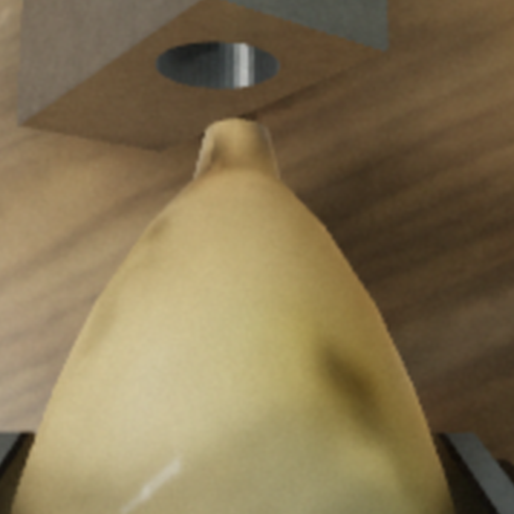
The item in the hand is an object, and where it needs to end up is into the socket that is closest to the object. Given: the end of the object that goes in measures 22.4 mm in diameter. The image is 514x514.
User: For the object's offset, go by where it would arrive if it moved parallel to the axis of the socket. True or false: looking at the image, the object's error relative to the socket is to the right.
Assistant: True
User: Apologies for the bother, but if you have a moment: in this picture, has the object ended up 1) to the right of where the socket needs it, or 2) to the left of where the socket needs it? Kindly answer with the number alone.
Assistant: 1
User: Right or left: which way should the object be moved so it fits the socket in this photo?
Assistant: left
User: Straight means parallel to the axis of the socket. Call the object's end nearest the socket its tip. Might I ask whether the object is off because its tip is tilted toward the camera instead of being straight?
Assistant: No
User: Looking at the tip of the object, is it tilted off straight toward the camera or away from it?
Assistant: Away
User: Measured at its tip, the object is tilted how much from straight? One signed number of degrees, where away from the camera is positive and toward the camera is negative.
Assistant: +9.4°
